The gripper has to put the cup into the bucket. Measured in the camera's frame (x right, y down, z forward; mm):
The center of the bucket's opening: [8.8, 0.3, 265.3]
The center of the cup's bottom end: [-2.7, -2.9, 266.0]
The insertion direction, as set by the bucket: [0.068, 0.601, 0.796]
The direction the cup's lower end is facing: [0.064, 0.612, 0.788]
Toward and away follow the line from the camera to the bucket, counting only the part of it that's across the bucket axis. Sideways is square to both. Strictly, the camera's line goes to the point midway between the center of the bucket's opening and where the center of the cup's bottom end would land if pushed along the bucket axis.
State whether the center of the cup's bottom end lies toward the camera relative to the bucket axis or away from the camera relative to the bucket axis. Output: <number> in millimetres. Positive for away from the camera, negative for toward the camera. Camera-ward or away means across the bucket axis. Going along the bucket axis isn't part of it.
3.7
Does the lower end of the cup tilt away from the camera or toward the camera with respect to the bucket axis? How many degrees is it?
toward, 1°
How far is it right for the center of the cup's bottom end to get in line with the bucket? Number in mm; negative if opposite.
11.1
